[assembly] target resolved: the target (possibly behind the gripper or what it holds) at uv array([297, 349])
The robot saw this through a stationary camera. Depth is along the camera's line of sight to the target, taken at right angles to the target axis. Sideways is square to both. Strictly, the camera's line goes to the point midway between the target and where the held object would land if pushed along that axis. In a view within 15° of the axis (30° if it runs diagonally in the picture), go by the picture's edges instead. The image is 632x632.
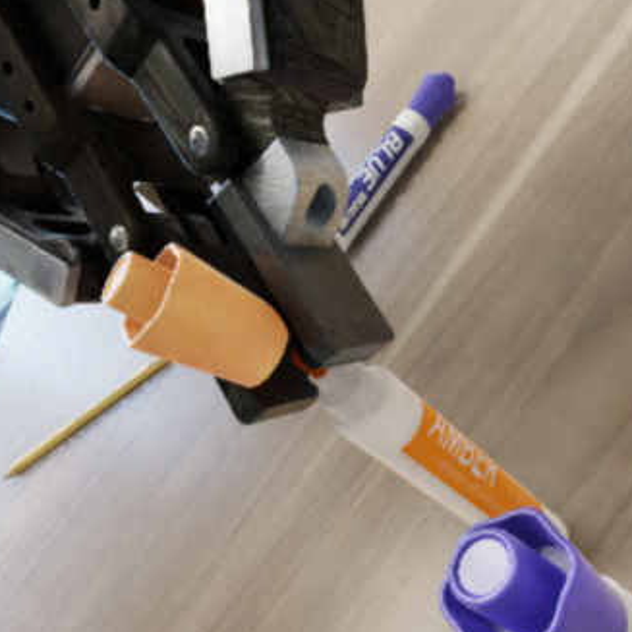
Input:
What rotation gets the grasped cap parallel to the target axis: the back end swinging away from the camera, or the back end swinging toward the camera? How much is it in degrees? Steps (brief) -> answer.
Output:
If it were straight, the grasped cap would be seen about 59° from end-on
It's seen about 66° from end-on
Its back end leans 66 - 59 = 7° away from the camera, so its leading end points toward the camera
Answer: 7° toward
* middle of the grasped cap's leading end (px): [265, 349]
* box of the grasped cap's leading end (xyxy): [241, 312, 290, 388]
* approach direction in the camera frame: [0.51, 0.46, 0.73]
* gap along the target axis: 6.4 mm
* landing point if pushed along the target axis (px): [288, 367]
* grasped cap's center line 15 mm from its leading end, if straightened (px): [203, 303]
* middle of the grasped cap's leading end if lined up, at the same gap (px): [274, 331]
